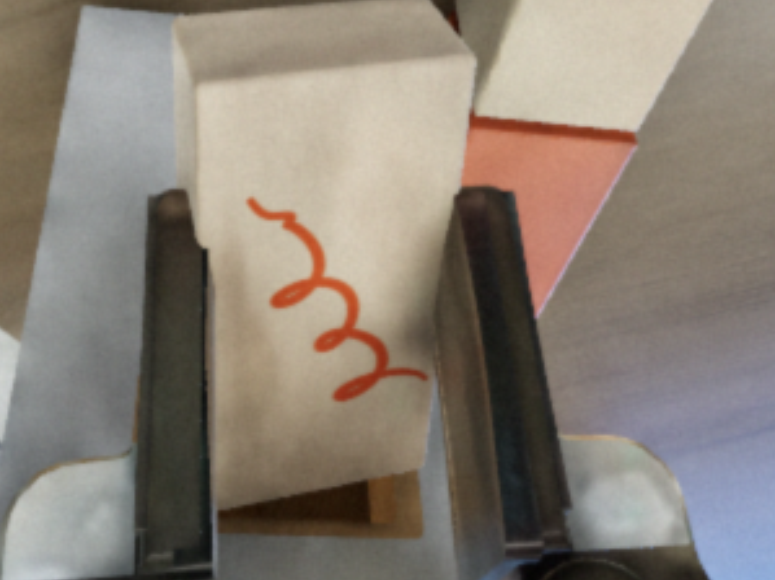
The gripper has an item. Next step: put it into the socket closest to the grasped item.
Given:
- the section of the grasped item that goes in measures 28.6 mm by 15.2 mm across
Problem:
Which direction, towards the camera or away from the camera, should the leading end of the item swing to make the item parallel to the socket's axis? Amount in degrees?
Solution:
Away, 13°
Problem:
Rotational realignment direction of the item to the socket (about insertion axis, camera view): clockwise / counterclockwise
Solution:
clockwise
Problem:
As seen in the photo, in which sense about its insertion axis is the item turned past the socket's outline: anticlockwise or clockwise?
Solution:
anticlockwise
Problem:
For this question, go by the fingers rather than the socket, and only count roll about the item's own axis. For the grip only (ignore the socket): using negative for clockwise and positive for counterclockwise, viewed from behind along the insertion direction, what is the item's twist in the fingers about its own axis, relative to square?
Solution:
11°
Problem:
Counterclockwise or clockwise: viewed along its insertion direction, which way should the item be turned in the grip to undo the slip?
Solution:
It should be turned clockwise in the grip.
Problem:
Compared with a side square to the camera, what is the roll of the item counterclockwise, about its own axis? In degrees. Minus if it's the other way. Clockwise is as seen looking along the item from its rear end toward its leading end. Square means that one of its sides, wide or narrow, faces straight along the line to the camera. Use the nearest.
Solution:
+17
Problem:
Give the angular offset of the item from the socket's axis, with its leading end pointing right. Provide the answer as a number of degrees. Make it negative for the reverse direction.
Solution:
+11
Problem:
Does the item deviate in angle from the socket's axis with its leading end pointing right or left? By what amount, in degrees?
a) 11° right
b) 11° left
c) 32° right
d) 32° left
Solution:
a
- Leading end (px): (302, 445)
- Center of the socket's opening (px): (276, 452)
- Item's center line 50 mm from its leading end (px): (317, 119)
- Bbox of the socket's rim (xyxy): [153, 384, 397, 523]
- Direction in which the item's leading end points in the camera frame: [-0.04, 0.87, 0.49]
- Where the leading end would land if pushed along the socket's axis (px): (298, 457)
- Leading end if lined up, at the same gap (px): (280, 439)
